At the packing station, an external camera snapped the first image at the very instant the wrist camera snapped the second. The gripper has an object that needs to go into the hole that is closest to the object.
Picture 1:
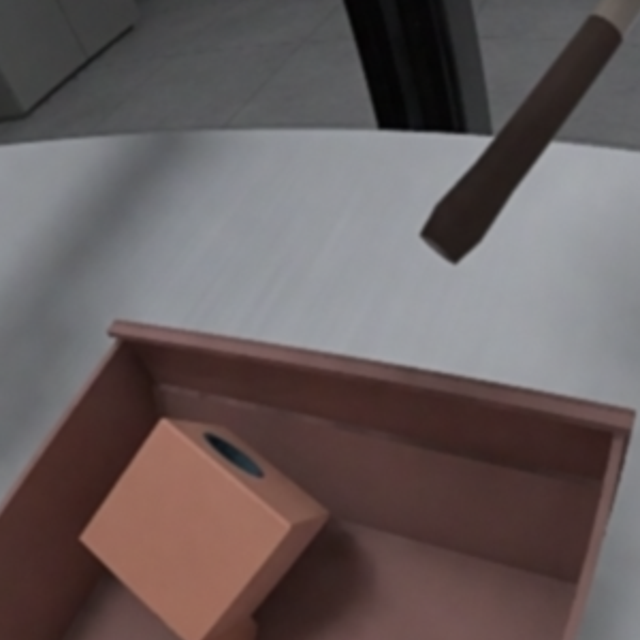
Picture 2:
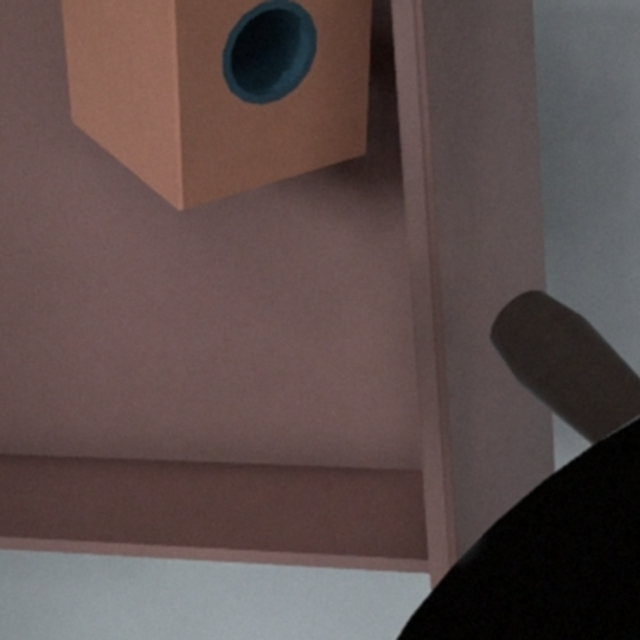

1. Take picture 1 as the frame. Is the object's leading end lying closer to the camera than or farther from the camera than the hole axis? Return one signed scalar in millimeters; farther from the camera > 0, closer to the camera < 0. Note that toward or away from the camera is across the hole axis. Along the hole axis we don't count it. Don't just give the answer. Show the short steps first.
Picture 1: leading end at (437, 249), hole at (233, 454)
Picture 2: leading end at (520, 320), hole at (270, 52)
Let g be the gap along the axis, d the offset away from picture 1's camera, and s the offset to the right in picture 1
s ≈ 7.2 mm
In picture 1 it looks 40.4 mm out along the axis: 0.98 g + 0.21 d - 0.01 s = 40.4
In picture 2 it looks 7.1 mm across the axis (down is positive): -0.83 d + 0.56 s = 7.1
Solving: g = 42.1 mm, d = -3.7 mm
Answer: -3.7
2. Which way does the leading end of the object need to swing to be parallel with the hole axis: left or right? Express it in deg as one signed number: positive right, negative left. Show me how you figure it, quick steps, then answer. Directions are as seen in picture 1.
Leading end at (437, 249)
30 mm back along its center line: (554, 98)
If it were straight, that would be at (537, 93)
The difference has a component of 16.2 px right
At about 6.76 px/mm, that's 16.2 / 6.76 = 2.4 mm
Its rear end leans asin(2.4 / 30) = 5° that way, so its leading end points left
Answer: 5
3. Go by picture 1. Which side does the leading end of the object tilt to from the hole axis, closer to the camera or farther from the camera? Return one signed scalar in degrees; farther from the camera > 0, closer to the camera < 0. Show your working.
Leading end at (437, 249)
30 mm back along its center line: (554, 98)
If it were straight, that would be at (537, 93)
The difference has a component of 6.0 px closer to the camera
At about 2.89 px/mm, that's 6.0 / 2.89 = 2.1 mm
Its rear end leans asin(2.1 / 30) = 4° that way, so its leading end points farther from the camera
Answer: 4
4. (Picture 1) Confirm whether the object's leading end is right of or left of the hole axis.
right
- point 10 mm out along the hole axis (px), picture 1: (272, 401)
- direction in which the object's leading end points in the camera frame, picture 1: [-0.60, 0.75, 0.28]
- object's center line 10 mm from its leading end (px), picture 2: (590, 387)
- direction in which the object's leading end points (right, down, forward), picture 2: [-0.64, -0.59, 0.50]
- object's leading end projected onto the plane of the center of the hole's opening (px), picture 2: (256, 125)
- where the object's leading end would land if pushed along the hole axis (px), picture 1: (269, 487)
